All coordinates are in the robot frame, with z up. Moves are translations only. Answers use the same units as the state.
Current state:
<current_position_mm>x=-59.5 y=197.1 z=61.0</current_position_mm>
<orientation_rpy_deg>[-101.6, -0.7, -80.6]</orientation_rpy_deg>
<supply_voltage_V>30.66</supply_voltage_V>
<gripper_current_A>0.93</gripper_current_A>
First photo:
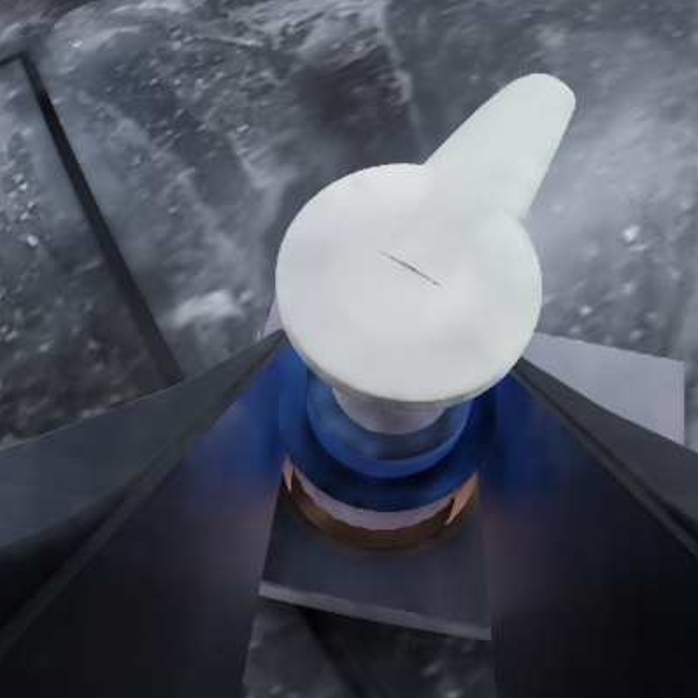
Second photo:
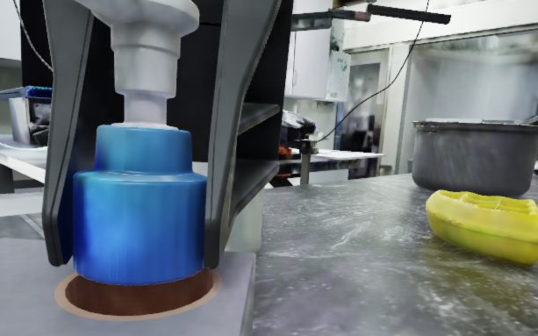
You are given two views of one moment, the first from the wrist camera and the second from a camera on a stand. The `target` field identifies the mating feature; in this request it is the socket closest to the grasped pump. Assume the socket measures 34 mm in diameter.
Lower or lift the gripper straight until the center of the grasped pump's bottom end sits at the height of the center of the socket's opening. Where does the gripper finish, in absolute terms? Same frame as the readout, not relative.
x=-59.5 y=197.1 z=56.3

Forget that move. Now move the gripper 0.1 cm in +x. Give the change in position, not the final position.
x=1.0 y=0.0 z=0.0
